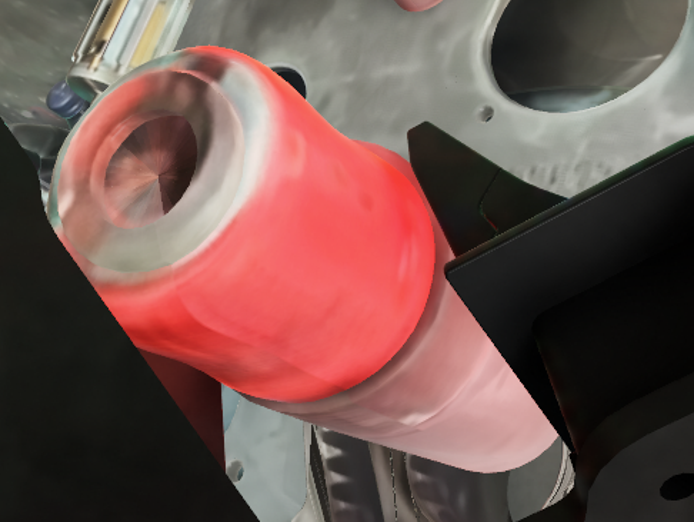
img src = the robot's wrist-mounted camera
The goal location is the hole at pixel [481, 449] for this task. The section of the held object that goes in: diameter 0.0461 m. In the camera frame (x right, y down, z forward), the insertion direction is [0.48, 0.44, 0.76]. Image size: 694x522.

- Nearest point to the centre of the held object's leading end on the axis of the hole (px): (437, 429)
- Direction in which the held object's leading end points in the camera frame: [0.35, 0.39, 0.85]
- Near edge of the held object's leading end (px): (568, 419)

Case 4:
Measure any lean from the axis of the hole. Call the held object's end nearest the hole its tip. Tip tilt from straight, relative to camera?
9.0° away from the camera.

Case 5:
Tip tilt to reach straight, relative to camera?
9.0° toward the camera.
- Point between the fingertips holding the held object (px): (297, 224)
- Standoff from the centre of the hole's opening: 26.0 mm
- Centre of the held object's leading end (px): (488, 379)

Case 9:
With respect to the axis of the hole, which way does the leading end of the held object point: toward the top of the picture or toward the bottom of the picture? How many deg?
Up, 0.3 degrees
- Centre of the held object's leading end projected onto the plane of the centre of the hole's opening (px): (528, 403)
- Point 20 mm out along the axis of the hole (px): (448, 434)
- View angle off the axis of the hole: 28.0 degrees

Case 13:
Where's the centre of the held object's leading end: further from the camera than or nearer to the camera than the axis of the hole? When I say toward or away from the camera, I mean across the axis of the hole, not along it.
Nearer

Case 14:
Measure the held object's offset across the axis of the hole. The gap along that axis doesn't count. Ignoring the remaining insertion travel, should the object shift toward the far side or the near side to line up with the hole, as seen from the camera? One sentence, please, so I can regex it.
It should shift toward the far side.

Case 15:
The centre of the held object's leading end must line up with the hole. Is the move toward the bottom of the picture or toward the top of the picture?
Down
